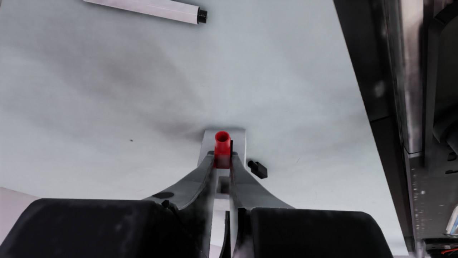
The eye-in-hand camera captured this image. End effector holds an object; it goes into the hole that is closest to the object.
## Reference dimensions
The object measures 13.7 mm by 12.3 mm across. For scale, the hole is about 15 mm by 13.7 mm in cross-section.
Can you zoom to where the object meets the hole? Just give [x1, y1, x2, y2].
[170, 120, 270, 220]
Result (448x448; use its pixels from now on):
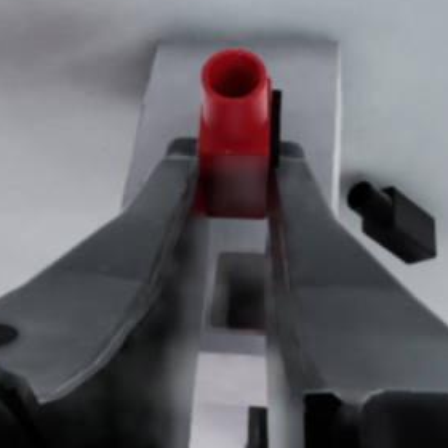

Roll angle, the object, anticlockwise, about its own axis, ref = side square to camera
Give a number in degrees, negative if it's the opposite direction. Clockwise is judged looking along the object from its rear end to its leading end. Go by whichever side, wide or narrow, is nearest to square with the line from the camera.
-5

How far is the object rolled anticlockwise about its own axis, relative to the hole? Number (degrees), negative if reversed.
3

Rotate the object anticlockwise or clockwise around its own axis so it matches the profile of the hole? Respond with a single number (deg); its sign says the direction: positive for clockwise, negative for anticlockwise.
3

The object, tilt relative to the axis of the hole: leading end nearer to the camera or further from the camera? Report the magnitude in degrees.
further, 5 degrees

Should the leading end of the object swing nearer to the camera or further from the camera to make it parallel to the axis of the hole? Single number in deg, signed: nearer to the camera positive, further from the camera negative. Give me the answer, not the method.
5

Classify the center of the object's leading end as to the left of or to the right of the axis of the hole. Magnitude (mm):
right, 3.1 mm

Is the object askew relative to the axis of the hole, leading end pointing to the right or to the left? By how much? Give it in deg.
left, 4 degrees

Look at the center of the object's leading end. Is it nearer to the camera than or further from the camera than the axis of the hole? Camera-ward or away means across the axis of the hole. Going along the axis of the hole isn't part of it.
further

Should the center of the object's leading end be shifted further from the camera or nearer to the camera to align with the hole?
nearer

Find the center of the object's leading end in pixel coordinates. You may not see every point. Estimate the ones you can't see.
[242, 182]

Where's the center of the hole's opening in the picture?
[249, 289]

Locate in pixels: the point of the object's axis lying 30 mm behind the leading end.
[239, 87]

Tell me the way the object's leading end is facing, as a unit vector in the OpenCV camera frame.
[-0.01, 0.58, 0.81]

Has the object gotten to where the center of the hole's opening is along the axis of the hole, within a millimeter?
no

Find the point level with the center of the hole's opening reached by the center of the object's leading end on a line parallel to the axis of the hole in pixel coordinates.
[257, 250]
